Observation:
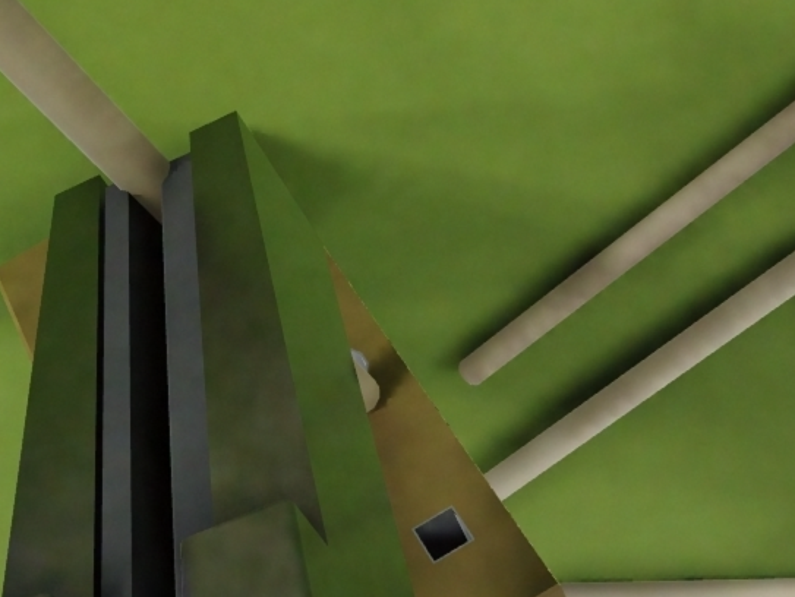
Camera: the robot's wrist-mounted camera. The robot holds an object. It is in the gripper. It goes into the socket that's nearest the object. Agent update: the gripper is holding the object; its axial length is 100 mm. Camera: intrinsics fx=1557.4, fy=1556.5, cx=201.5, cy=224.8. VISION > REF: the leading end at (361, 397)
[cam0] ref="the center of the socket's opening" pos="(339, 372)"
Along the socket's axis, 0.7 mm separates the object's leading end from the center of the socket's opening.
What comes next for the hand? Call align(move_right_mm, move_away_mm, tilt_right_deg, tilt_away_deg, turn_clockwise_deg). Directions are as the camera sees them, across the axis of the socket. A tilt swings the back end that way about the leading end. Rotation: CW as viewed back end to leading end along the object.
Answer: align(-0.9, 4.7, 9, 9, 0)
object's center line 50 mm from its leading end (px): (114, 143)
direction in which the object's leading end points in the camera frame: [0.44, 0.46, 0.77]
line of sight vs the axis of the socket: 39.8°
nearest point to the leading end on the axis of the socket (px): (337, 369)
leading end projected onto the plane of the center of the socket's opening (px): (363, 401)
